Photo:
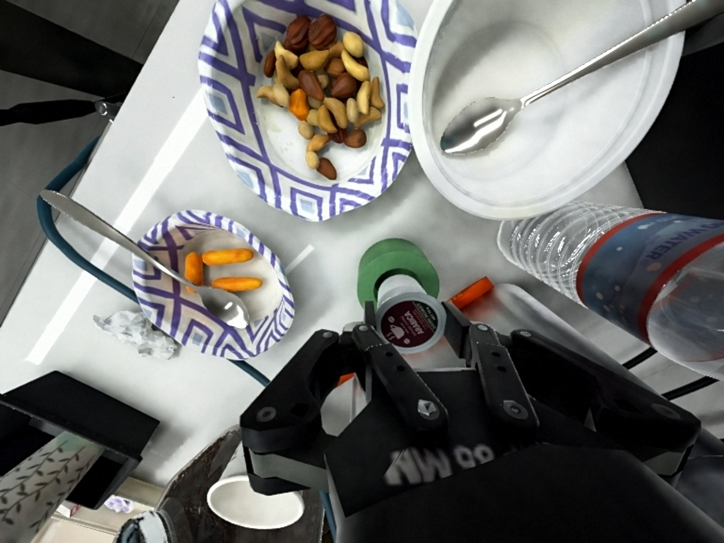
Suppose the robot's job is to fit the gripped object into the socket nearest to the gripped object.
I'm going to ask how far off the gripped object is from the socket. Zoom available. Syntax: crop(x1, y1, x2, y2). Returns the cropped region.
crop(340, 240, 450, 350)
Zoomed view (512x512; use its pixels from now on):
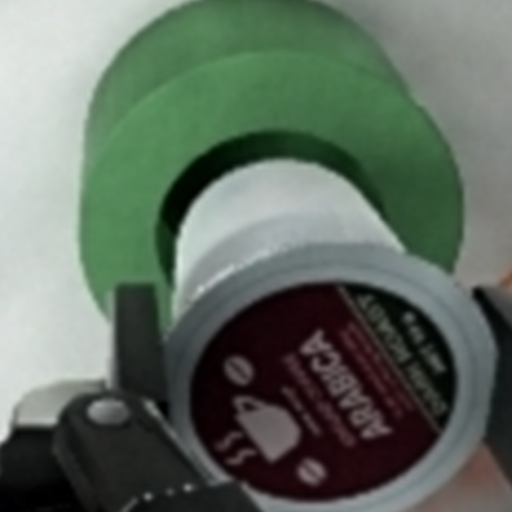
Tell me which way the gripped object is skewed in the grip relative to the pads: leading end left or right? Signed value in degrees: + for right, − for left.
0
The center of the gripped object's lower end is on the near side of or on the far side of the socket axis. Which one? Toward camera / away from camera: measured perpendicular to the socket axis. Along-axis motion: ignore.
near side
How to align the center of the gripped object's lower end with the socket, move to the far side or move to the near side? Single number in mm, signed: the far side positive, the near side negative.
2.2
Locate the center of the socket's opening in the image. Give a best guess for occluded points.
(270, 235)
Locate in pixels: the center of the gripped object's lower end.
(276, 248)
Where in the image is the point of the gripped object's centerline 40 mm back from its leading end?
(316, 378)
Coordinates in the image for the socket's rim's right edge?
(383, 206)
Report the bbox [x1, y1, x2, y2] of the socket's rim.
[155, 129, 385, 333]
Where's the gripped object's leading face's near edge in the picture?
(252, 161)
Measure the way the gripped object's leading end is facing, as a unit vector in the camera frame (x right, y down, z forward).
[0.00, -0.39, 0.92]
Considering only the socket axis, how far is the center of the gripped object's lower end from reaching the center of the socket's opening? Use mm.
9.1 mm
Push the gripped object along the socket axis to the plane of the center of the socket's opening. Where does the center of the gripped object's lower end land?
(269, 225)
